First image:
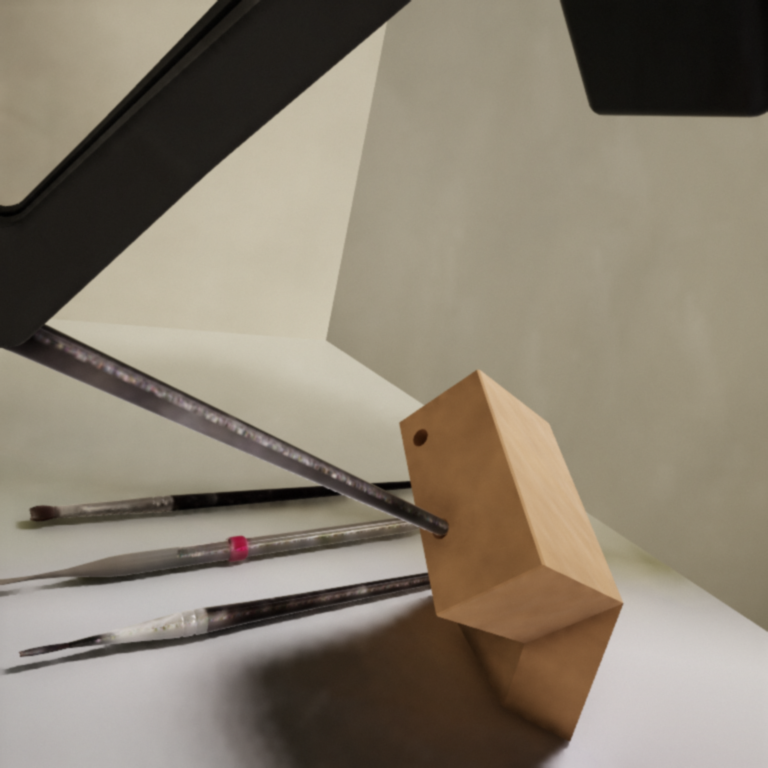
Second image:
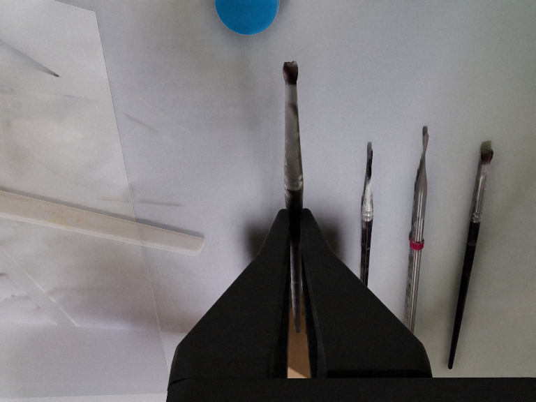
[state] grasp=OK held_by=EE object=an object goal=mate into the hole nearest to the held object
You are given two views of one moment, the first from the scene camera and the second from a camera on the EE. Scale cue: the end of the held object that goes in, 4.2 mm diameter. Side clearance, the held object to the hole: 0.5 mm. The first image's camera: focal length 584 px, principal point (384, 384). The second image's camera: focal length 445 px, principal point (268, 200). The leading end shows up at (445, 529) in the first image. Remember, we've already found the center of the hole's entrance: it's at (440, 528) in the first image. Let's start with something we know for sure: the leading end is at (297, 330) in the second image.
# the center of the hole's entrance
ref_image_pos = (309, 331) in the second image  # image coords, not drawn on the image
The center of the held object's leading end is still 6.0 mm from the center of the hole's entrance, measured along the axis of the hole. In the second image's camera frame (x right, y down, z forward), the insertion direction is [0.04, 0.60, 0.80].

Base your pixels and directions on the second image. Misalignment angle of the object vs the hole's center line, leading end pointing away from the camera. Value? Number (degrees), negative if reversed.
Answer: 0

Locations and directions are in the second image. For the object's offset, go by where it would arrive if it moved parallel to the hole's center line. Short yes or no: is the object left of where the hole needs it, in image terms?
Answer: Yes

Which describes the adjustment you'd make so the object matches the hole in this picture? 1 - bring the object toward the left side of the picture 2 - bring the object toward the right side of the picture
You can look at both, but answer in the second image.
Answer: 2

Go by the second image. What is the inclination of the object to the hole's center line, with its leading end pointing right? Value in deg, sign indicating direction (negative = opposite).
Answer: 1

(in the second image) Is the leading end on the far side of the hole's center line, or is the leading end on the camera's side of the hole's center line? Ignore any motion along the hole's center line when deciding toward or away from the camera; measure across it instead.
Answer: Camera's side

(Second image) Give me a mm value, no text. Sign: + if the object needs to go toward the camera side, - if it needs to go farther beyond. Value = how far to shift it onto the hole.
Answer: -2.7

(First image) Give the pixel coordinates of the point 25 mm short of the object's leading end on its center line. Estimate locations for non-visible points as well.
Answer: (371, 495)

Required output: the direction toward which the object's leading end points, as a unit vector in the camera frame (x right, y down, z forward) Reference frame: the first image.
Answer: [0.66, 0.43, 0.62]

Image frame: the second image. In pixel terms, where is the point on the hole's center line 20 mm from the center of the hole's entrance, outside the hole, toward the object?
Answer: (310, 316)

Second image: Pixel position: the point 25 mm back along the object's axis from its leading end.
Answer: (297, 311)

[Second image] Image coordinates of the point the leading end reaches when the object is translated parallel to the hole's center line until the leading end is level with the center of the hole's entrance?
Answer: (297, 334)

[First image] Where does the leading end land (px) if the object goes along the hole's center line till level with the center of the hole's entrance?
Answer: (460, 536)
